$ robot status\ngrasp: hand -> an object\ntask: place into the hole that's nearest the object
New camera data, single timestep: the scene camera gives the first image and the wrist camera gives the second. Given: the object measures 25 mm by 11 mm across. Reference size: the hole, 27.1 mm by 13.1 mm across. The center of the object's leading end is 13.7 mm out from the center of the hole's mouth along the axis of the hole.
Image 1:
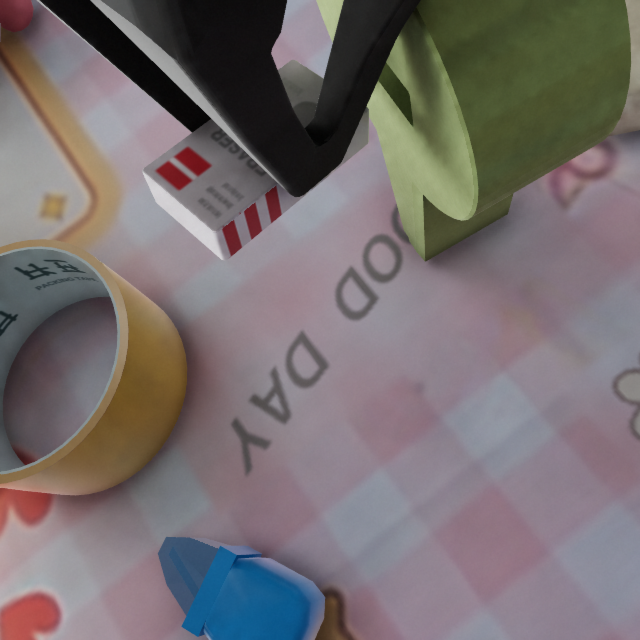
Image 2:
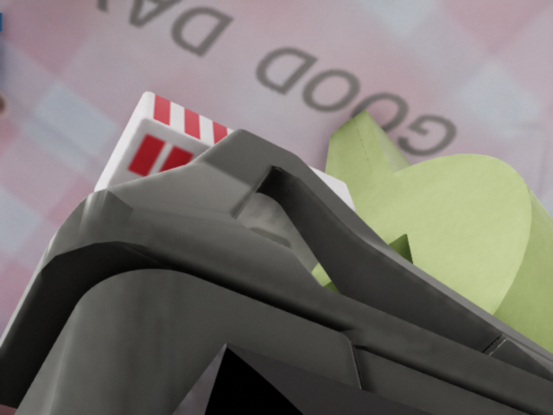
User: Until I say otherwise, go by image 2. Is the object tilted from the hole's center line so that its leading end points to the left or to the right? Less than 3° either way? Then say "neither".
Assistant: right
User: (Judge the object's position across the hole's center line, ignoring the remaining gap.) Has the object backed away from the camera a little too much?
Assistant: No
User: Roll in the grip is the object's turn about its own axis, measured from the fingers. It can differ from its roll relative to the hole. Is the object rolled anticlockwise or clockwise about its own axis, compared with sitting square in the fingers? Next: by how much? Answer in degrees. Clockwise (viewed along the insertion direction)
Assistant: anticlockwise, 1°
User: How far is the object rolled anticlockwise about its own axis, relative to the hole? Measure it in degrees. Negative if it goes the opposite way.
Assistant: 2
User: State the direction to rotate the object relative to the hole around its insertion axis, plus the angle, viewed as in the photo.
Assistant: clockwise, 2°
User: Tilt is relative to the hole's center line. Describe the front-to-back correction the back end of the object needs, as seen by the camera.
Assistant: Leaning away from the camera
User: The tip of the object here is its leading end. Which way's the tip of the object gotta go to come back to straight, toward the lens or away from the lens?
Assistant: Toward
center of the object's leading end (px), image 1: (331, 99)
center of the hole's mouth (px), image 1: (382, 72)
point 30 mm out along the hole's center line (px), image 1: (273, 136)
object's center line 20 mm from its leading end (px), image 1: (270, 147)
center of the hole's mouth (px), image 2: (359, 280)
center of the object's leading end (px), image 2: (320, 241)
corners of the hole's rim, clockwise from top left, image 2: (312, 293), (406, 232), (413, 265), (310, 329)
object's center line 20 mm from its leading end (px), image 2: (237, 206)
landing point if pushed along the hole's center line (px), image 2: (359, 282)
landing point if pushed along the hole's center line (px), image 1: (382, 70)
